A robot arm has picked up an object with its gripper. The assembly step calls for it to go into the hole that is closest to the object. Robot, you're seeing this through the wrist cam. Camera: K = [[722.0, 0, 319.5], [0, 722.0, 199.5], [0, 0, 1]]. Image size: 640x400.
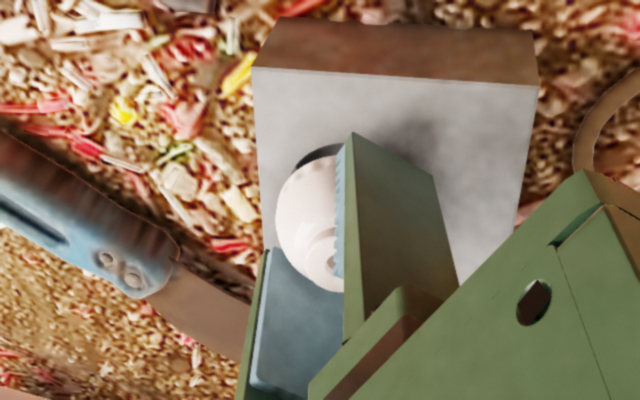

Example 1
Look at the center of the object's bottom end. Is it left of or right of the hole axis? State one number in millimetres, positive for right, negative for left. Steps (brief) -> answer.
Leading end at [342, 210], hole at [353, 201]
Gap along the axis ≈ 4.5 mm
Pushed straight in, it lands at [345, 200]
Its miss has a component of 8.0 px left
Scale that way ≈ 3.71 px/mm
Offset = 8.0 / 3.71 = 2.2 mm
So: -2.2
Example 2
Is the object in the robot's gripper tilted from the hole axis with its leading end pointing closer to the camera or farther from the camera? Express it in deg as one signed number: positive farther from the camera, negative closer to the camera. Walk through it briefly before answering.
Leading end at [342, 210]
10 mm back along its center line: [342, 233]
If it were straight, that would be at [337, 233]
The difference has a component of 1.2 px closer to the camera
At about 3.04 px/mm, that's 1.2 / 3.04 = 0.4 mm
Its rear end leans asin(0.4 / 10) = 2° that way, so its leading end points farther from the camera
So: 2
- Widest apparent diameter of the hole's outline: 137 px
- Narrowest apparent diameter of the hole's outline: 110 px
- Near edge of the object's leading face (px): [355, 155]
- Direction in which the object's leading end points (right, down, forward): [0.04, -0.57, 0.82]
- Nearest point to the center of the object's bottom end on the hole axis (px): [351, 211]
